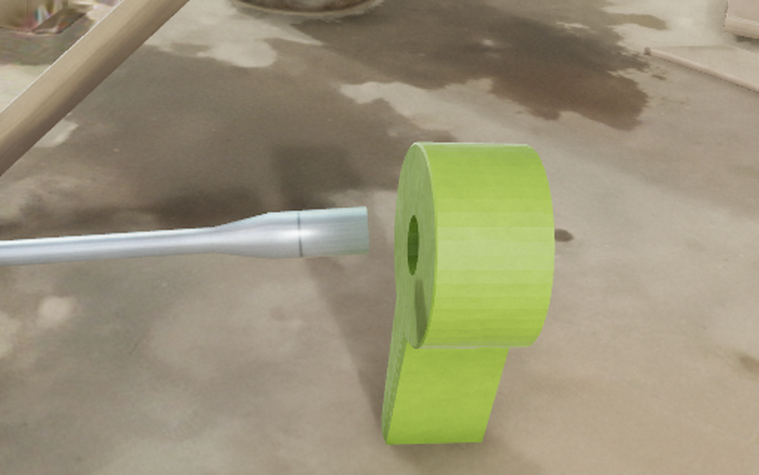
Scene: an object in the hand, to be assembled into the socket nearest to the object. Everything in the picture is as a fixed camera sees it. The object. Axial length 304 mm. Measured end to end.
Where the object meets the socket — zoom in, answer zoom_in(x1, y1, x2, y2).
zoom_in(220, 120, 460, 360)
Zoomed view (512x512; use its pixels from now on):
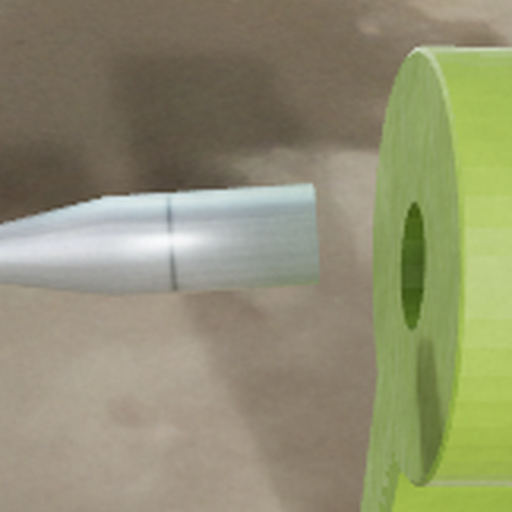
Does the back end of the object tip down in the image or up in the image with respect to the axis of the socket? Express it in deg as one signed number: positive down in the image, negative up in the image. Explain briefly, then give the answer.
Leading end at [317, 233]
30 mm back along its center line: [111, 251]
If it were straight, that would be at [111, 232]
The difference has a component of 18.9 px down in the image
At about 6.92 px/mm, that's 18.9 / 6.92 = 2.7 mm
Its back end leans asin(2.7 / 30) = 5° that way, so its leading end points up in the image
Answer: 5
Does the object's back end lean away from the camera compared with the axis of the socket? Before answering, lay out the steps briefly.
If it were straight, the object would be seen about 80° from end-on
It's seen about 89° from end-on
Its back end leans 89 - 80 = 9° away from the camera, so its leading end points toward the camera
Answer: yes
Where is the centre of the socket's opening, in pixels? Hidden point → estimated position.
[412, 266]
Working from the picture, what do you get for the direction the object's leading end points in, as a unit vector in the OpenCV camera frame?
[1.00, -0.09, 0.02]
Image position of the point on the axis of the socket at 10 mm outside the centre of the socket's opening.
[345, 266]
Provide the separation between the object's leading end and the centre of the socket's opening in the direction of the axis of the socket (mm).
13.6
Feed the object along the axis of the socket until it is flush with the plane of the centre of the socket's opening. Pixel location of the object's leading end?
[408, 234]
